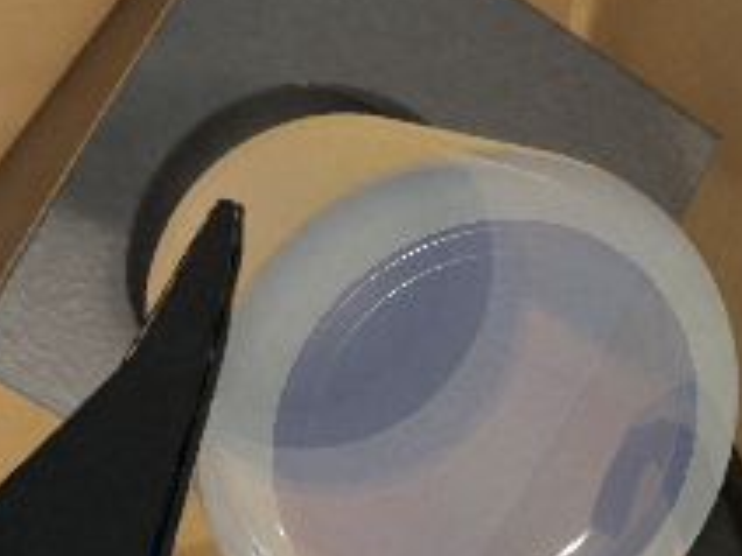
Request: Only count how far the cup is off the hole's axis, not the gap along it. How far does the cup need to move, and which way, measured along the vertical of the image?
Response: 3.5 mm toward the top
